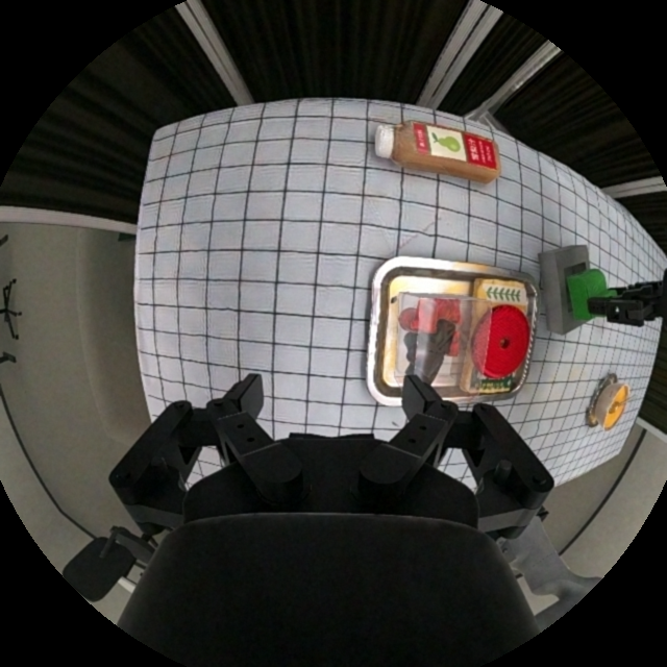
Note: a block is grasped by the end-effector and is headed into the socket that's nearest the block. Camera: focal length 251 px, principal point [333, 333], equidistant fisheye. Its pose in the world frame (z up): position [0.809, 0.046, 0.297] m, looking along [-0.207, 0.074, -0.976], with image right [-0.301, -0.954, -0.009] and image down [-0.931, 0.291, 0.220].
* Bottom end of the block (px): [580, 293]
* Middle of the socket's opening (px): [577, 286]
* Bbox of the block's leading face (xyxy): [565, 269, 593, 319]
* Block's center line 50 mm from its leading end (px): [605, 292]
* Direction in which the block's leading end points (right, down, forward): [0.04, -0.08, 1.00]
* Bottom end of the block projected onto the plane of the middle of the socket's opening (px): [577, 293]
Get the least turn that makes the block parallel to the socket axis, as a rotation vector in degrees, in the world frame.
[-1, -8, 0]
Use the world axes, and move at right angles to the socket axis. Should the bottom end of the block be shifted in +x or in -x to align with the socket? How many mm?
+x, 10.4 mm
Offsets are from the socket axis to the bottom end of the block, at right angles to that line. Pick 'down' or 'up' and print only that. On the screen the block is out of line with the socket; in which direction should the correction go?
up
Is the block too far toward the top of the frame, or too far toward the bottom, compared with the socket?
Too far toward the bottom
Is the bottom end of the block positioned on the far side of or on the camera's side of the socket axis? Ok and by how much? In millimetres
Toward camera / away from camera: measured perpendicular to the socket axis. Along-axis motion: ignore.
Can't tell exactly from this view: probably between 6.0 mm to the camera's side and 8.0 mm to the far side. I'd look again from closer, or from another side.
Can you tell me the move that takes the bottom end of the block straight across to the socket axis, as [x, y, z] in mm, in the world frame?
[10.4, -0.8, 0.0]
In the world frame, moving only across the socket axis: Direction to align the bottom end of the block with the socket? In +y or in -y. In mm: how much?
Unclear from this view: somewhere between 12.0 mm -y and 1.0 mm +y. A closer look or another angle would help.
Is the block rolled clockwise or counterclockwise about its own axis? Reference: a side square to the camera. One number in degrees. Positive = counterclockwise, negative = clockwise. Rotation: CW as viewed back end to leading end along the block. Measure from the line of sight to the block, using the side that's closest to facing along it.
11
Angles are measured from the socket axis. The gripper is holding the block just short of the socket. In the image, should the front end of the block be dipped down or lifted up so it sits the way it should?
up
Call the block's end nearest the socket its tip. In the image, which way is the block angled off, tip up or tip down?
Tip down
